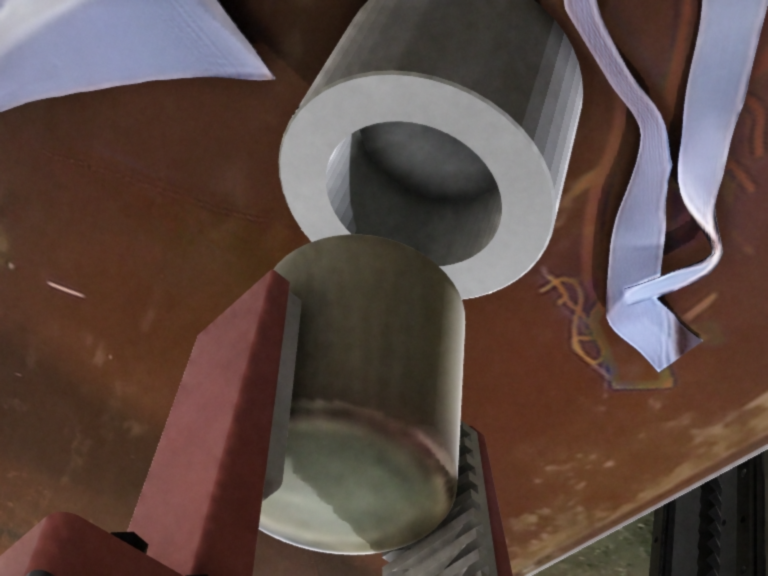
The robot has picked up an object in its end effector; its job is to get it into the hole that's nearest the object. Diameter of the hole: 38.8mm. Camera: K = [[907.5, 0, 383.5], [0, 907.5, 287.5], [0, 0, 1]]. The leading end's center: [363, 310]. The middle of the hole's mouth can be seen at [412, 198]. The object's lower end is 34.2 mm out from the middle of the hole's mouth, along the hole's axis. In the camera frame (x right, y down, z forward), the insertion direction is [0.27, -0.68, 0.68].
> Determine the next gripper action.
Tilt the object's rear end 9 degrees to the left and 7 degrees further from the camera, pivoting on its leading end. Then guide it straight in.
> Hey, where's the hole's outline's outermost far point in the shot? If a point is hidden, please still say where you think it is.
[387, 257]
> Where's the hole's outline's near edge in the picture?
[440, 130]
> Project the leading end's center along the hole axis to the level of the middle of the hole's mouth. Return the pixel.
[410, 199]
